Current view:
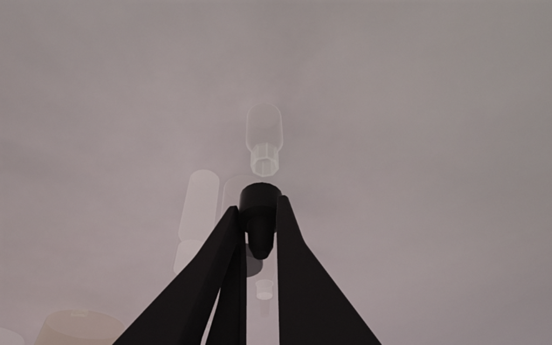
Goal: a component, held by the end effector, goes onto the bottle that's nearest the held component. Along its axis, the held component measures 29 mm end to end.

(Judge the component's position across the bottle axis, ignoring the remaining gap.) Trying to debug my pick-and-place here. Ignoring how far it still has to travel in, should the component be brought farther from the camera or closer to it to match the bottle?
Farther

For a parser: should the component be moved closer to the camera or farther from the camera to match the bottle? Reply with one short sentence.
It should be moved farther from the camera.

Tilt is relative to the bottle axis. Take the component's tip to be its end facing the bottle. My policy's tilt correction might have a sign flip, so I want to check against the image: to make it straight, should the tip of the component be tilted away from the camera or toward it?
The tip should be tilted toward the camera.

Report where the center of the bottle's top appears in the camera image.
(264,167)

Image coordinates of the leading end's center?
(261,197)

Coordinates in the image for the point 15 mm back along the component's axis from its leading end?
(260,225)

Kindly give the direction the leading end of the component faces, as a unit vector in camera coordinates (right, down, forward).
[-0.01, -0.66, 0.76]

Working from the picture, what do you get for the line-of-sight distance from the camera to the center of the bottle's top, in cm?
16.4 cm

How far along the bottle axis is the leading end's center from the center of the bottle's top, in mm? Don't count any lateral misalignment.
24.4 mm

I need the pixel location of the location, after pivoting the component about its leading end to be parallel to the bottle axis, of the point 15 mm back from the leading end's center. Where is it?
(261,226)

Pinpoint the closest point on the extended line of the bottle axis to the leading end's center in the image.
(265,205)
